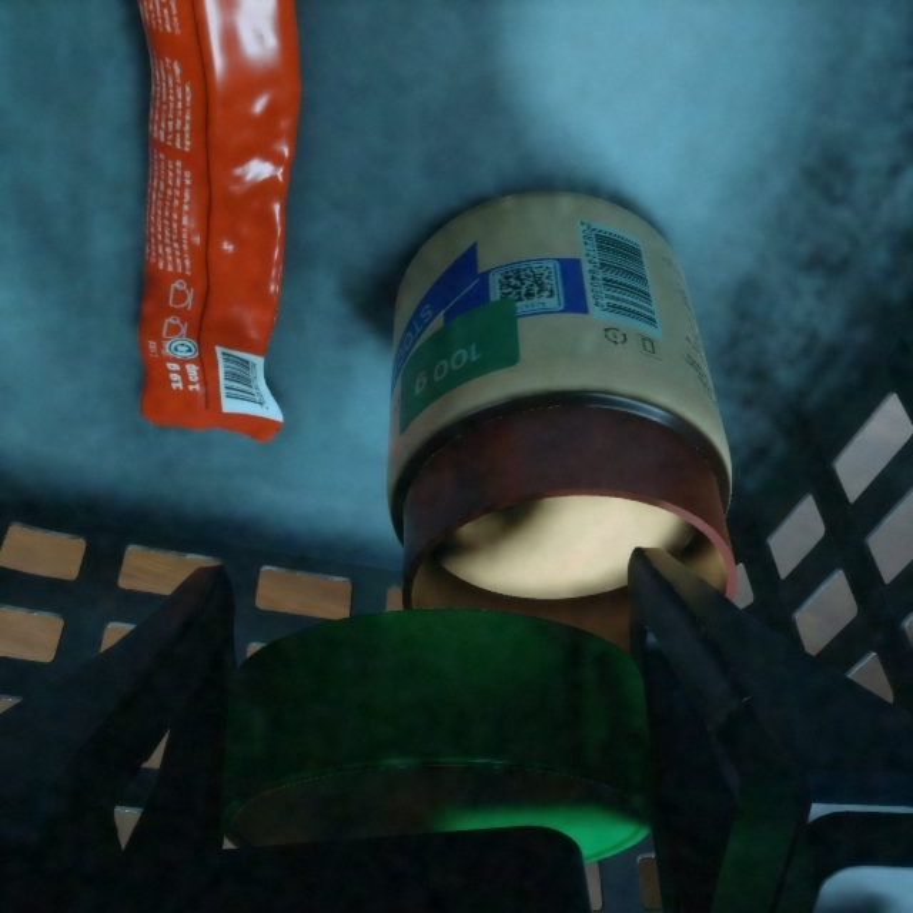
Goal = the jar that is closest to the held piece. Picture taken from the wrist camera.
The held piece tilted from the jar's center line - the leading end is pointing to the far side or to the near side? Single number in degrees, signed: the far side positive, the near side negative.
-9

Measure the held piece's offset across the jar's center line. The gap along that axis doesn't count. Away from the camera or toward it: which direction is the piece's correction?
Away from the camera.

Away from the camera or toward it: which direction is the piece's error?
Toward the camera.

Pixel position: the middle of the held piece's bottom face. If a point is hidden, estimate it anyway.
[437, 698]

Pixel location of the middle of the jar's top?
[568, 599]

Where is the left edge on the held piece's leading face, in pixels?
[235, 707]

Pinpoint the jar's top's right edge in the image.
[737, 592]

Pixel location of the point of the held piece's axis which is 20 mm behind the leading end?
[438, 825]

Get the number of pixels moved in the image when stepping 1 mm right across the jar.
5.7

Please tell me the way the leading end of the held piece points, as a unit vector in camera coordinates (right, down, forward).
[-0.02, -0.82, 0.57]

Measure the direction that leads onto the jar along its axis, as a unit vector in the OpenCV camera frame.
[-0.01, -0.73, 0.69]

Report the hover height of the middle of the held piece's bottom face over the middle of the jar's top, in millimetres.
22 mm

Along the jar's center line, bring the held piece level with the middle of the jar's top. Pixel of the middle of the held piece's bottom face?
[438, 590]

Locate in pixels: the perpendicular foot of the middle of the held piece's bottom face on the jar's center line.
[578, 707]

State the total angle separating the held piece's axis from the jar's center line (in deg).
9°
